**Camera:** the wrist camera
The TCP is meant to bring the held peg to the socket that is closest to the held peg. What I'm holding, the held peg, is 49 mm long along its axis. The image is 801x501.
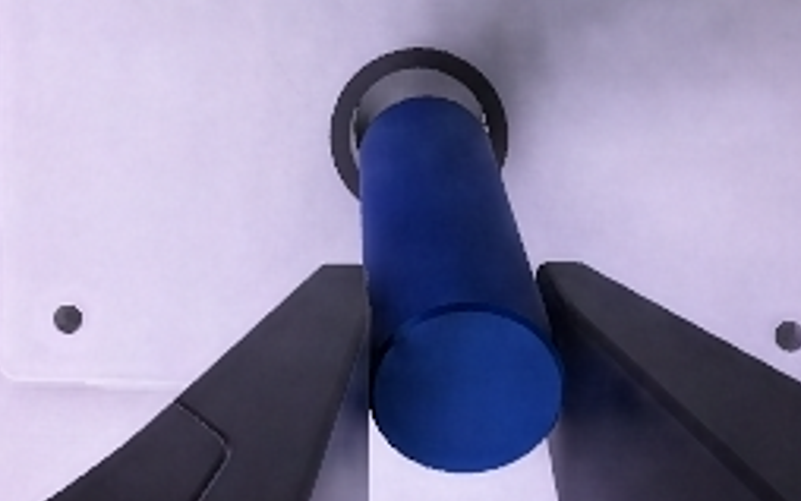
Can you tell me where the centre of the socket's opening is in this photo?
(418, 136)
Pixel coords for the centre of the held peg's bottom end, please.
(424, 156)
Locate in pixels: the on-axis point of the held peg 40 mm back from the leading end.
(456, 333)
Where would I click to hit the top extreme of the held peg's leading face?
(426, 94)
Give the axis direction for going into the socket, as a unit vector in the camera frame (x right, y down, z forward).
[0.09, -0.04, 0.99]
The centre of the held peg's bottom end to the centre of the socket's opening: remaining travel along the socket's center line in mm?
Can't tell exactly when looking along the axis: roughly 2 to 17 mm. A side view would help.
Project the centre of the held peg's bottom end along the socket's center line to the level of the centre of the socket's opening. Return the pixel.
(425, 152)
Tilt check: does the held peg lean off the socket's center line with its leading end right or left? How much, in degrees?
Left, 4°
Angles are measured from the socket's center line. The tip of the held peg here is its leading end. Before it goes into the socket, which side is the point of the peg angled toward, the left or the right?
It's angled toward the left.
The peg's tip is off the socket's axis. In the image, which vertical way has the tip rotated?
Up
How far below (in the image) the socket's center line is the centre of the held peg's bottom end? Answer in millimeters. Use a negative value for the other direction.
2.0
